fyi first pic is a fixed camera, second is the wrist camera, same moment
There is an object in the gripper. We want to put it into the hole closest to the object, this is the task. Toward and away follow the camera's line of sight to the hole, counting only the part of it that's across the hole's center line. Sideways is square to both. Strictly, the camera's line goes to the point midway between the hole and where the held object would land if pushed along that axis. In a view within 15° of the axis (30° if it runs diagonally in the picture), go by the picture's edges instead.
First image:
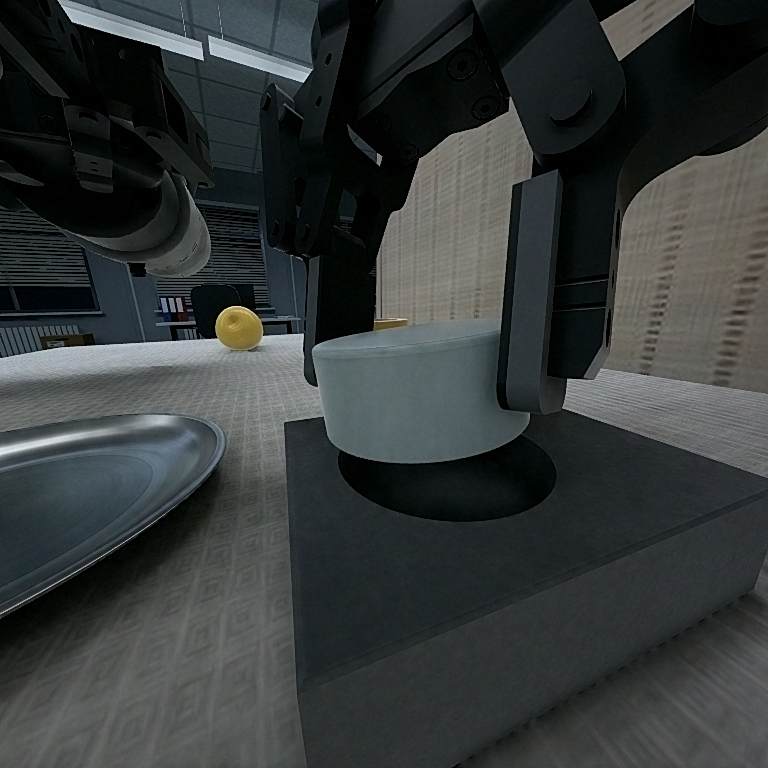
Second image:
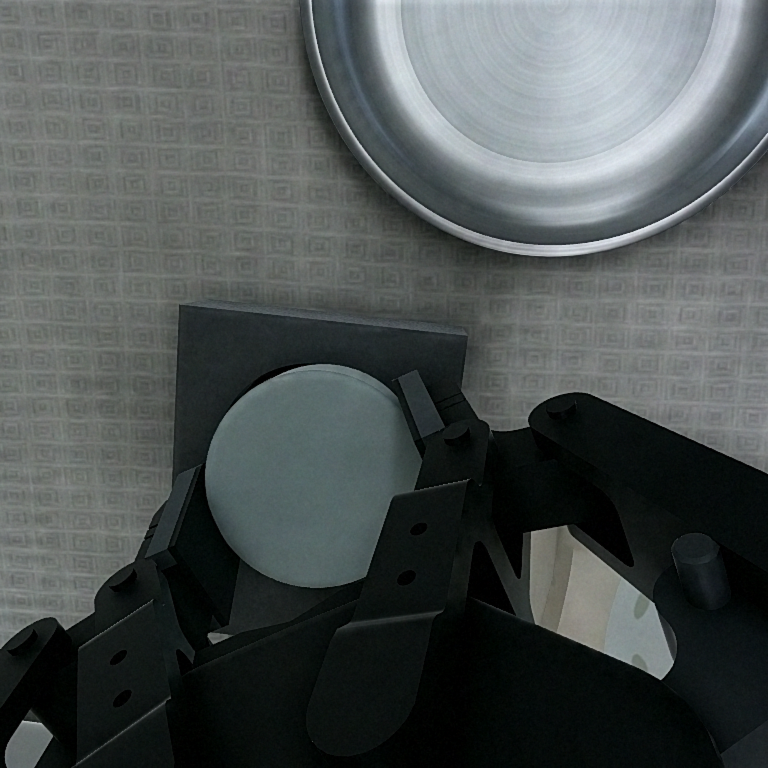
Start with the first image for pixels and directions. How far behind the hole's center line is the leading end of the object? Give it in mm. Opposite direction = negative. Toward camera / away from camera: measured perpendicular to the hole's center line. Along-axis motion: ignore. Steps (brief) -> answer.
The first image: leading end at (423, 414), hole at (440, 450)
The second image: leading end at (324, 460), hole at (311, 457)
Let g be the gap along the axis, d the offset away from the first image's camera, and s the offset to the right in the first image
s ≈ -4.6 mm
In the first image it looks 9.3 mm out along the axis: 0.89 g + 0.45 d + 0.01 s = 9.3
In the second image it looks 3.6 mm across the axis (right is positive): 0.99 d - 0.1 s = 3.6
Solving: g = 8.9 mm, d = 3.2 mm
Final answer: 3.2
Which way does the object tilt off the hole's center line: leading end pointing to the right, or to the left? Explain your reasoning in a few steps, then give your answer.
Leading end at (423, 414)
20 mm back along its center line: (415, 340)
If it were straight, that would be at (423, 339)
The difference has a component of 8.0 px to the left
At about 3.98 px/mm, that's 8.0 / 3.98 = 2.0 mm
Its back end leans asin(2.0 / 20) = 6° that way, so its leading end points to the right
Final answer: right
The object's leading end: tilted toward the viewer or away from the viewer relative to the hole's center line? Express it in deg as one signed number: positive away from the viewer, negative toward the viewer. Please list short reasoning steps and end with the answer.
If it were straight, the object would be seen about 70° from end-on
It's seen about 69° from end-on
Its back end leans 70 - 69 = 1° toward the viewer, so its leading end points away from the viewer
Final answer: 1
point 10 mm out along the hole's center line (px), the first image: (440, 415)
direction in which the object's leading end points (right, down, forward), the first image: [0.13, 0.96, 0.25]
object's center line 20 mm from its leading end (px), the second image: (316, 479)
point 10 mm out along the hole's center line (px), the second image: (304, 469)
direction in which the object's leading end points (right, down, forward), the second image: [0.01, -0.10, 1.00]
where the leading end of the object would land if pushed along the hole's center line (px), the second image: (329, 451)
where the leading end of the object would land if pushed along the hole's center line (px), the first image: (423, 444)
